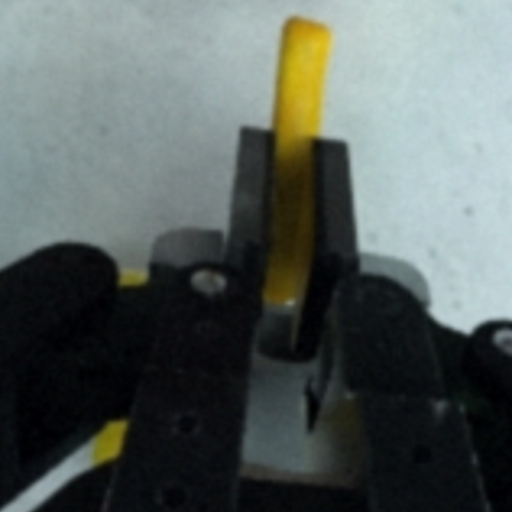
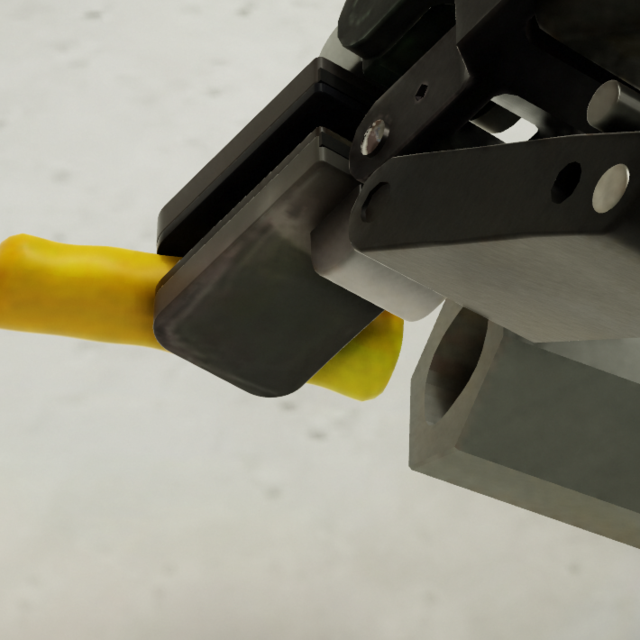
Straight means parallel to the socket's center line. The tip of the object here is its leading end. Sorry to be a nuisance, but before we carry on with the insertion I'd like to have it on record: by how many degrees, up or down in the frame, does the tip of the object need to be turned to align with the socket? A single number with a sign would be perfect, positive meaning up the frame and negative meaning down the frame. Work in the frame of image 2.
-8.5°
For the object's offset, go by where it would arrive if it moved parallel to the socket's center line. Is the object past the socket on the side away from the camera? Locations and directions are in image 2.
No
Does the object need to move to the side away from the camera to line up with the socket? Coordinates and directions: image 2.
Yes
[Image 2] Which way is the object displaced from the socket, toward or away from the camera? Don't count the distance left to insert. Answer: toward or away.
toward
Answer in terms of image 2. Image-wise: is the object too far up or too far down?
Too far down
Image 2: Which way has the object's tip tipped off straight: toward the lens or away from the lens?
Toward the lens, by 5.2°.
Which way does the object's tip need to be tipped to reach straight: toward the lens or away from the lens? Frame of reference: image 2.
Away from the lens, by 5.2°.
